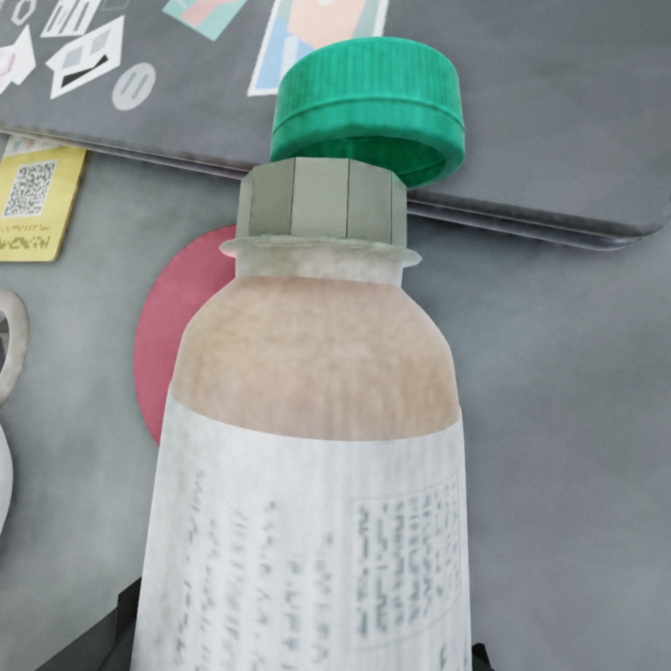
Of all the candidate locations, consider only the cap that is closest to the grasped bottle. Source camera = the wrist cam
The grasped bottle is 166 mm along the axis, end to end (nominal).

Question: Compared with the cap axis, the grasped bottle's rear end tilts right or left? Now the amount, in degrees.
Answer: 0°

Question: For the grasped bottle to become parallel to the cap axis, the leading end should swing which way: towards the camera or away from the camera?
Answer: Towards

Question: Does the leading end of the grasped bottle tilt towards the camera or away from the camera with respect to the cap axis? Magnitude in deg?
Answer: Away, 3°

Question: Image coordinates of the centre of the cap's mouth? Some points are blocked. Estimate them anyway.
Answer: [361, 170]

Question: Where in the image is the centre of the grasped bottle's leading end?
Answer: [321, 190]

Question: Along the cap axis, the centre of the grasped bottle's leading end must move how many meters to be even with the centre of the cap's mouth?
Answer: 0.005 m

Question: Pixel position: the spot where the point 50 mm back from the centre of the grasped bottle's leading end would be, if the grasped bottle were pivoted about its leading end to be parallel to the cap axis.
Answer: [312, 436]

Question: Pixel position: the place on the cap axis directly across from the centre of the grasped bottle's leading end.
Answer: [361, 192]

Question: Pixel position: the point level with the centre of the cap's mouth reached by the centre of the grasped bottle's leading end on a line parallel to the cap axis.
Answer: [322, 169]

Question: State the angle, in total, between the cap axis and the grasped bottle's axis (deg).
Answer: 3°
